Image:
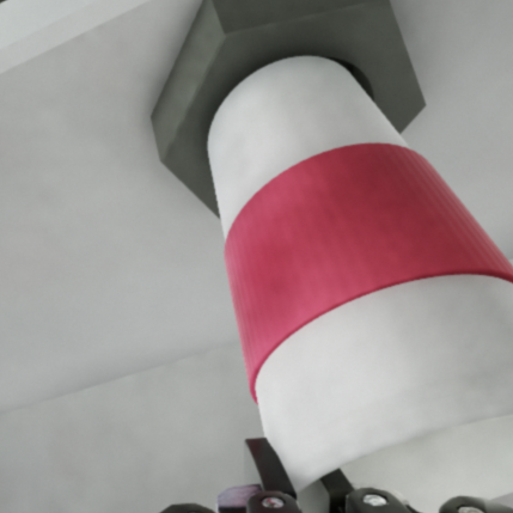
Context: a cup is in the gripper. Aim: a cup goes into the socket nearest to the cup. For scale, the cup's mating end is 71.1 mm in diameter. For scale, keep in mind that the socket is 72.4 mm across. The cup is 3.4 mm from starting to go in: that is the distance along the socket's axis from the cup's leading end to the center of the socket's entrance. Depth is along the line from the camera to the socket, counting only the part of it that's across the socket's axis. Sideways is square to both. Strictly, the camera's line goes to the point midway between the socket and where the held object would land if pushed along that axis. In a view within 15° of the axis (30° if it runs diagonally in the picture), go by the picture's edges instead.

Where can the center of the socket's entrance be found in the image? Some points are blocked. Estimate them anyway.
x=291, y=134
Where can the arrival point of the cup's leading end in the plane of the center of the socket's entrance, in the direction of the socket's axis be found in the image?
x=280, y=126
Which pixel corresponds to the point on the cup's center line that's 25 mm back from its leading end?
x=298, y=168
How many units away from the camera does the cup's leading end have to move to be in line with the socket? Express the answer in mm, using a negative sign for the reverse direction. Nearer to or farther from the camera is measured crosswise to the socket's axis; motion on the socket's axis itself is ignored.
7.3
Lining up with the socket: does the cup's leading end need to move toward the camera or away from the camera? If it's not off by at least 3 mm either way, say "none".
Away
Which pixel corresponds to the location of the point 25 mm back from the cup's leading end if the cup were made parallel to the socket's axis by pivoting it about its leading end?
x=298, y=171
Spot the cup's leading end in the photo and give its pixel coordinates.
x=282, y=131
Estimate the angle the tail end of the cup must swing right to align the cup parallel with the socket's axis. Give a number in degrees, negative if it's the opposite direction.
-1
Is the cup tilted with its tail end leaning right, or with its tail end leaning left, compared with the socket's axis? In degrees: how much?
1° right
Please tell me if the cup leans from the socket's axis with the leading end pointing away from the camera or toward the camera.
Away
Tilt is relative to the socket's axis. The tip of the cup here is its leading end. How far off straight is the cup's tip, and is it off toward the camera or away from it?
3°, away from the camera
